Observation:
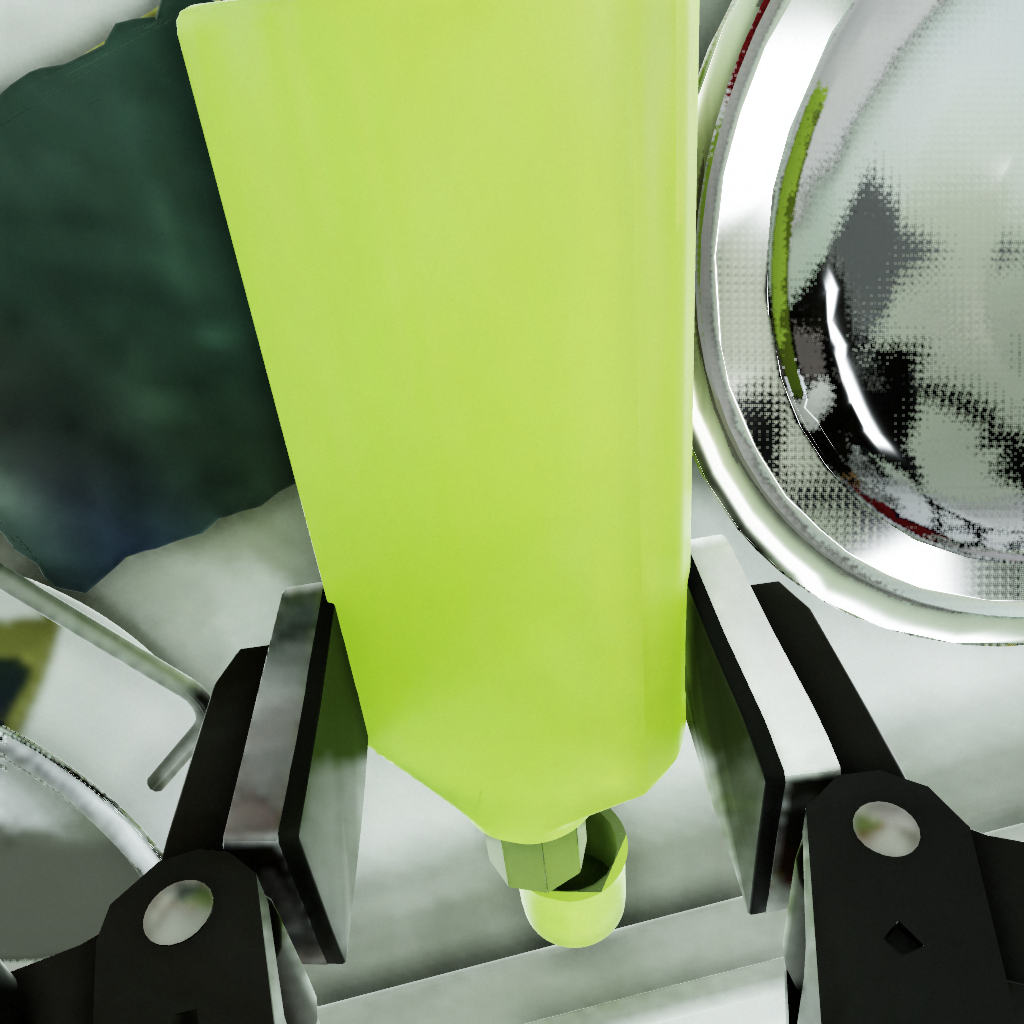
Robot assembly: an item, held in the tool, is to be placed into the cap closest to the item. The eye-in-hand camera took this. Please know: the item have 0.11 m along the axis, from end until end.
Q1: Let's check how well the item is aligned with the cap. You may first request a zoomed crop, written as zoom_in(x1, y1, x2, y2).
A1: zoom_in(260, 404, 880, 1024)
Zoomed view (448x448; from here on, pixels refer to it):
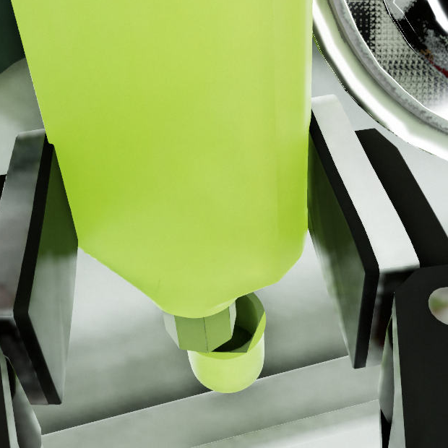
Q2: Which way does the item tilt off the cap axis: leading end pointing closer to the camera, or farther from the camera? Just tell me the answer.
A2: closer
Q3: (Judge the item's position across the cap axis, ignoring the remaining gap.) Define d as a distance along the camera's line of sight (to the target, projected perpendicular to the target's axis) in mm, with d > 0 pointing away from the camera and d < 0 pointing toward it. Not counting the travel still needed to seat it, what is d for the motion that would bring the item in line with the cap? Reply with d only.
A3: 8
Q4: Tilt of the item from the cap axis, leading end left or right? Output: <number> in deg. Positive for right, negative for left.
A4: -1
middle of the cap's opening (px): (222, 318)
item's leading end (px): (201, 321)
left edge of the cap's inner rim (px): (187, 323)
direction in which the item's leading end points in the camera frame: [0.10, 0.84, 0.53]
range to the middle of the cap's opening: 15.4 cm
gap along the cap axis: 1.3 cm
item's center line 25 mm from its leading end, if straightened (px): (189, 243)
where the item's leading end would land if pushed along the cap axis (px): (206, 356)
